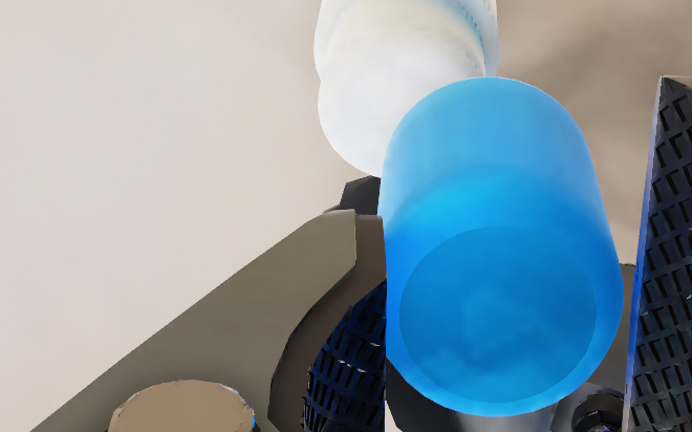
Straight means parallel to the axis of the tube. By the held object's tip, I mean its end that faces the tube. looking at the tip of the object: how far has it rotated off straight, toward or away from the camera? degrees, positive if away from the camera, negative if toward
+10°

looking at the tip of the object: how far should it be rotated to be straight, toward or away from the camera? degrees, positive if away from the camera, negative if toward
-10°

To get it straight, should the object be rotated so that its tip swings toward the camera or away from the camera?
Toward the camera

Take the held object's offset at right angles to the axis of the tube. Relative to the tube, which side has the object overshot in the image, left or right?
Right

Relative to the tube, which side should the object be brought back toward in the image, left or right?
Left

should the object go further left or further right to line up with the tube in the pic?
further left
